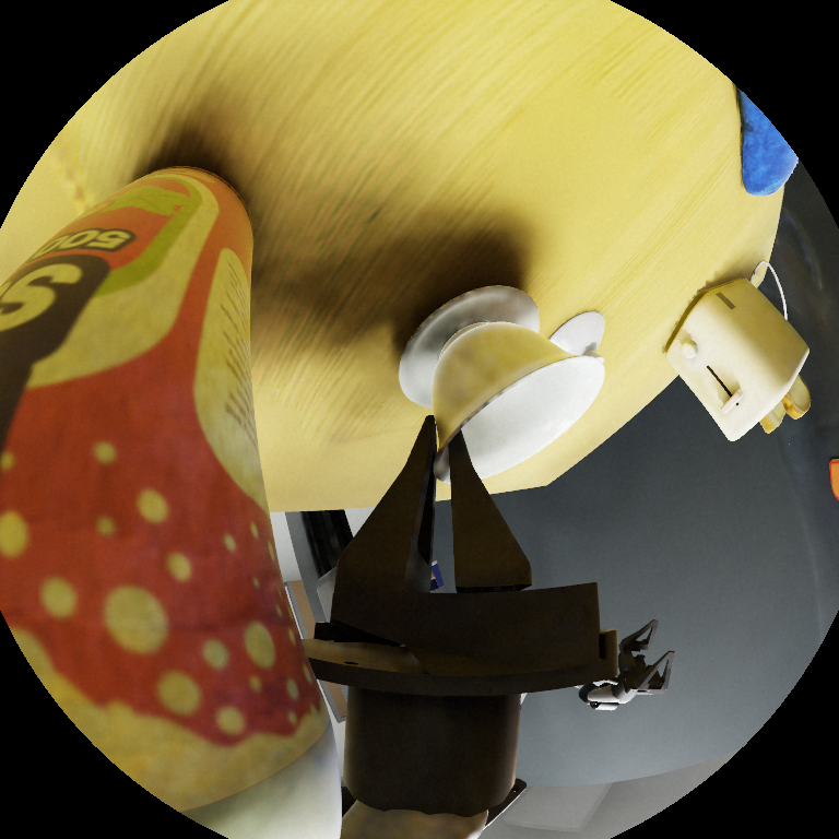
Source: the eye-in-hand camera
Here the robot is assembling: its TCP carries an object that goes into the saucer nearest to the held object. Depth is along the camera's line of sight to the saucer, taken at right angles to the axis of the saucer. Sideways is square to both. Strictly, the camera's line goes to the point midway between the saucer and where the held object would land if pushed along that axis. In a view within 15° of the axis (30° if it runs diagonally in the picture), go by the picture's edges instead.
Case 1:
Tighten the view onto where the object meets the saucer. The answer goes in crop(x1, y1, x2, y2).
crop(250, 130, 600, 480)
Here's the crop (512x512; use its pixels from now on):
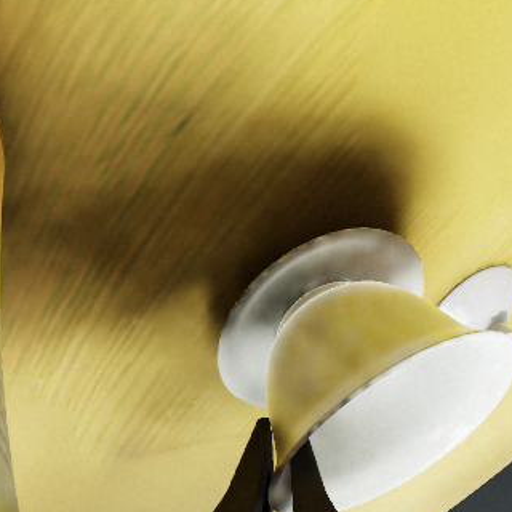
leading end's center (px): (323, 322)
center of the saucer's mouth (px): (330, 329)
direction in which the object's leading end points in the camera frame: [-0.38, -0.78, 0.50]
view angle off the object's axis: 53.9 degrees
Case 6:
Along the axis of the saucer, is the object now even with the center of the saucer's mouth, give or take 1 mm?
no
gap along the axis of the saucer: 8.0 mm
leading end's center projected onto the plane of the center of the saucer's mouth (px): (312, 307)
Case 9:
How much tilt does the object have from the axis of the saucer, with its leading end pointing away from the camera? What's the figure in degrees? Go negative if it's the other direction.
-0.7
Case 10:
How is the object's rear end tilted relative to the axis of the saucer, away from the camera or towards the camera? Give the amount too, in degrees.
away, 0.7 degrees
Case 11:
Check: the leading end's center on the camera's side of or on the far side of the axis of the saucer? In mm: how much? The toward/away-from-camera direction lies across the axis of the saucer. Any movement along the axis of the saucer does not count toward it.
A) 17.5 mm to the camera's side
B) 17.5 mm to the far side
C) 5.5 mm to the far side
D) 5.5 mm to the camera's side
A
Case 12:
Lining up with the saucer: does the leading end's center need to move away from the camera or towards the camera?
away
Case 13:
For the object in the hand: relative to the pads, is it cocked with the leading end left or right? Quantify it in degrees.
left, 24.6 degrees
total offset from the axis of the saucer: 17.5 mm
